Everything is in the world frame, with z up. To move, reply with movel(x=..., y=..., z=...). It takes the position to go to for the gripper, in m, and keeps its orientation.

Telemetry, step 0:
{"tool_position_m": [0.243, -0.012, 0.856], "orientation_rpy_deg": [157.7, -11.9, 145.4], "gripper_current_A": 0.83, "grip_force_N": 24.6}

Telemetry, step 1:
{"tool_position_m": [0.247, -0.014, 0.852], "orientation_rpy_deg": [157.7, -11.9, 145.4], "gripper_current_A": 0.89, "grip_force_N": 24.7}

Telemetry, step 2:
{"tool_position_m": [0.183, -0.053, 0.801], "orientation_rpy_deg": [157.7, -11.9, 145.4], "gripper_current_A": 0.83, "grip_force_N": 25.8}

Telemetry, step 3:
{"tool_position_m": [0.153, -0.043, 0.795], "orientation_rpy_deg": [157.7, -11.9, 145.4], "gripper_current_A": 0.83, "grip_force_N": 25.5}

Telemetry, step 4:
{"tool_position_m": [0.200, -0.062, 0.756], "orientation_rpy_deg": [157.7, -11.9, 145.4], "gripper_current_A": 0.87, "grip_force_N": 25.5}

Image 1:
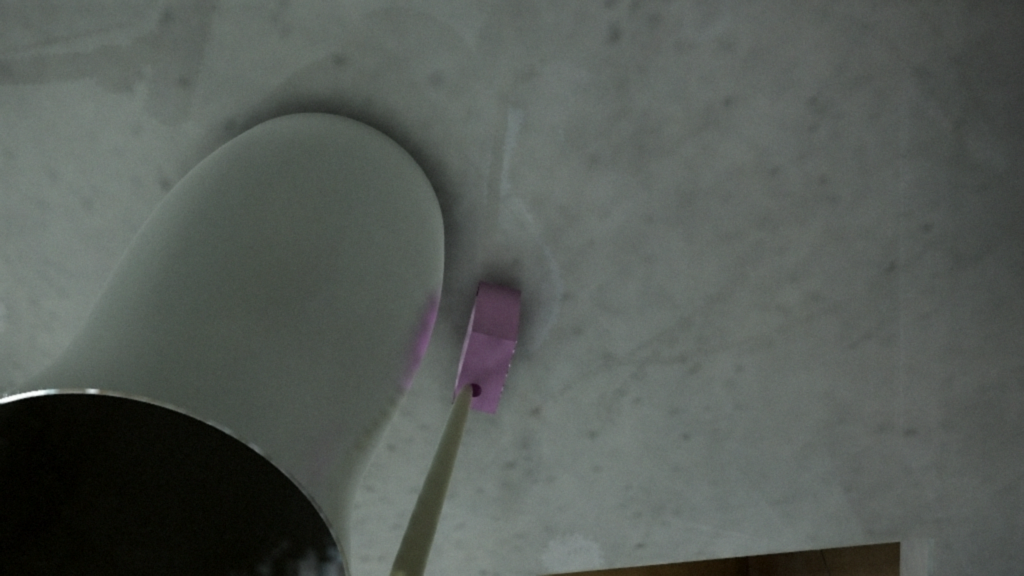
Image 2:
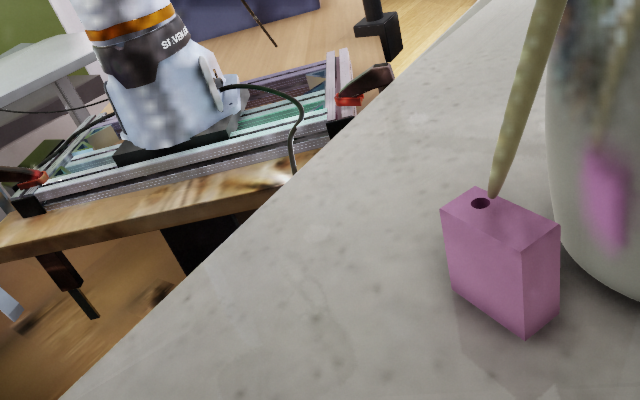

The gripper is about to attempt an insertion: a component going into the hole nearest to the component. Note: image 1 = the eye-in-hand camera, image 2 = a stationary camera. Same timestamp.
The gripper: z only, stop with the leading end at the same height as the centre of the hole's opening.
movel(x=0.200, y=-0.062, z=0.754)
